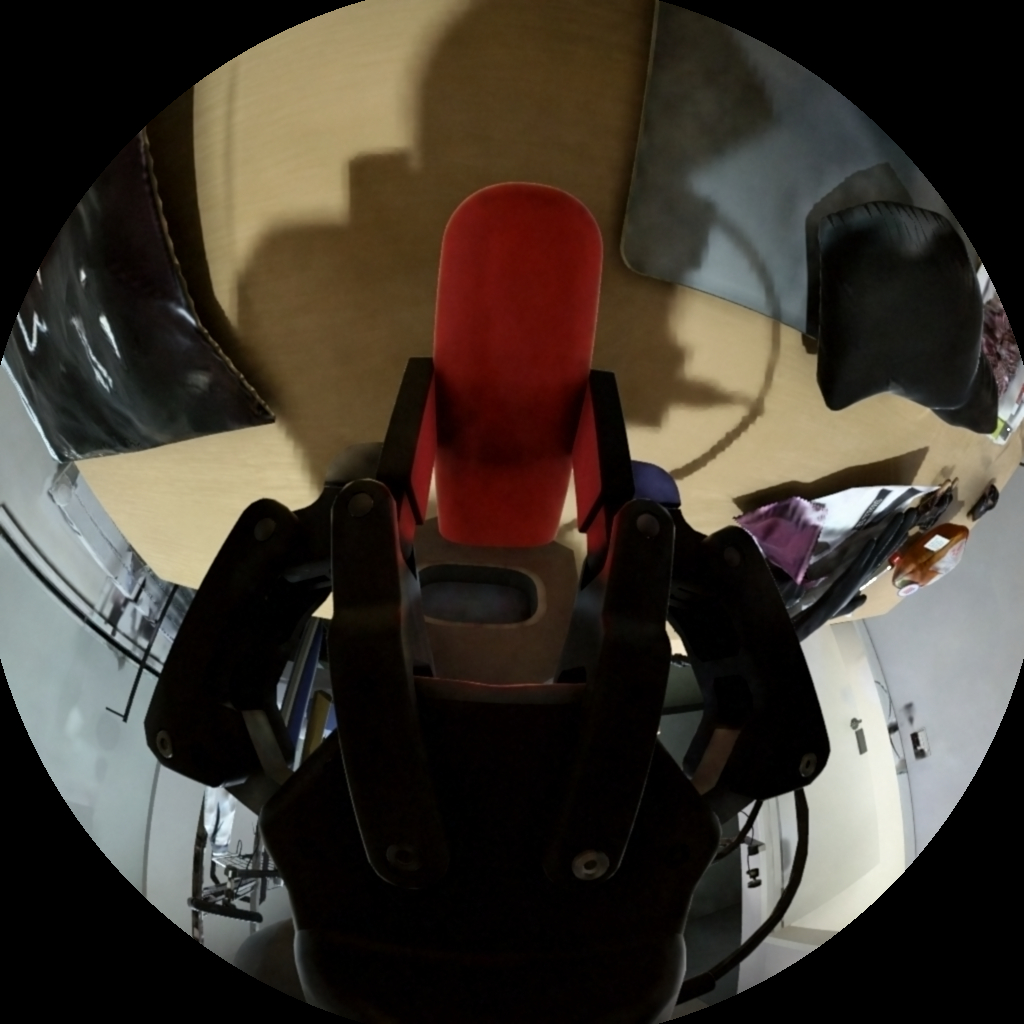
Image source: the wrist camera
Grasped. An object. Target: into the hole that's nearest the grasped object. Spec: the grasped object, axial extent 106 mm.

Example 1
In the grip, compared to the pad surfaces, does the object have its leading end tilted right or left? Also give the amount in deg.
Right, 1°

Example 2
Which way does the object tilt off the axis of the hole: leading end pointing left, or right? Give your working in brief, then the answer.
Leading end at (498, 525)
50 mm back along its center line: (507, 402)
If it were straight, that would be at (521, 402)
The difference has a component of 13.7 px left
At about 3.75 px/mm, that's 13.7 / 3.75 = 3.7 mm
Its back end leans asin(3.7 / 50) = 4° that way, so its leading end points right
Answer: Right

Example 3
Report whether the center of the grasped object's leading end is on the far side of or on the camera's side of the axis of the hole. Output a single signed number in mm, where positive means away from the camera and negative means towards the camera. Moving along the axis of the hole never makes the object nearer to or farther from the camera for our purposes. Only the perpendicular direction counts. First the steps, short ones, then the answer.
Leading end at (498, 525), hole at (475, 593)
Gap along the axis ≈ 20.7 mm
Pushed straight in, it lands at (492, 559)
Its miss has a component of 36.4 px away from the camera
Scale that way ≈ 2.15 px/mm
Offset = 36.4 / 2.15 = 16.9 mm
Answer: 16.9

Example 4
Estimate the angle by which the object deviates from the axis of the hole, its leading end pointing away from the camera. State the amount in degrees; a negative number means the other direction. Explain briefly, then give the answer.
If it were straight, the object would be seen about 42° from end-on
It's seen about 41° from end-on
Its back end leans 42 - 41 = 1° towards the camera, so its leading end points away from the camera
Answer: 1
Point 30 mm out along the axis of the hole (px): (482, 543)
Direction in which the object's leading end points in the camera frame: [-0.08, 0.68, 0.73]
